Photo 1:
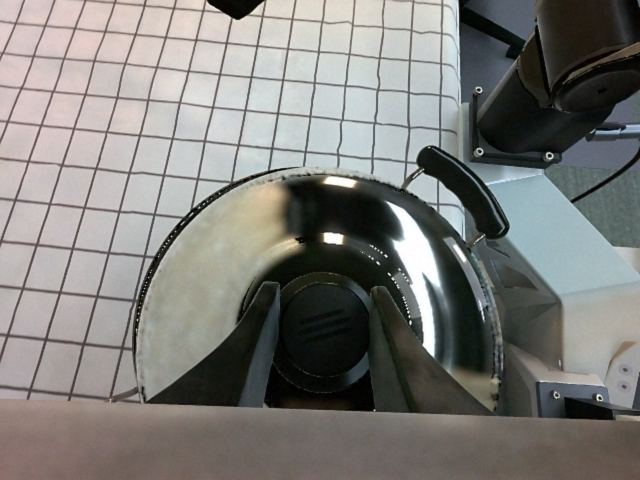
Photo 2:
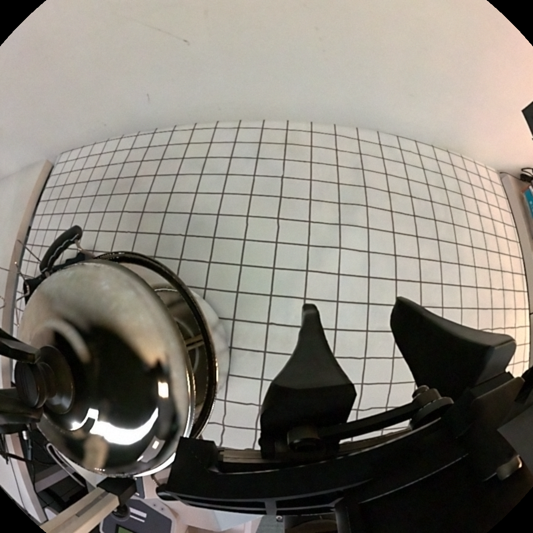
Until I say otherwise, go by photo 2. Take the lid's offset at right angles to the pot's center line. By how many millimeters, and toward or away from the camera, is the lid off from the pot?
11.0 mm away from the camera.
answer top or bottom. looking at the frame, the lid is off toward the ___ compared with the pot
bottom
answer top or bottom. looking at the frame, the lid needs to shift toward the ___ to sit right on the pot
top
